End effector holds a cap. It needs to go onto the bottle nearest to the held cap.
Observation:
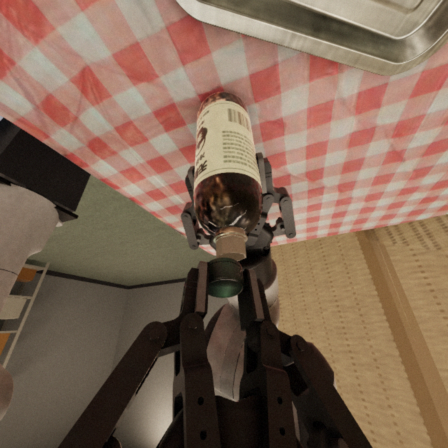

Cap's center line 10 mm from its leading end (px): [223, 280]
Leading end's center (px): [223, 269]
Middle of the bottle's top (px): [231, 257]

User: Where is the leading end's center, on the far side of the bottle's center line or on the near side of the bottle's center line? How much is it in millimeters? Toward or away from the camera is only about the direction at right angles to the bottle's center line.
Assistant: Unclear from this view: somewhere between 2 mm to the near side and 9 mm to the far side. A closer look or another angle would help.

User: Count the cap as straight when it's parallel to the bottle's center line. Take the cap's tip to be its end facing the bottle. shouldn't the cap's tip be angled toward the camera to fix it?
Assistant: yes

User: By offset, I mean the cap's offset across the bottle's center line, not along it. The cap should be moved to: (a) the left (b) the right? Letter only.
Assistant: b

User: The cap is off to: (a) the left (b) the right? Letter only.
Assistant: a
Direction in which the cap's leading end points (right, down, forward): [-0.03, -0.66, 0.75]
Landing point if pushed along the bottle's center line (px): [222, 258]
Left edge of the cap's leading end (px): [204, 269]
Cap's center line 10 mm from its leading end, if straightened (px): [223, 282]
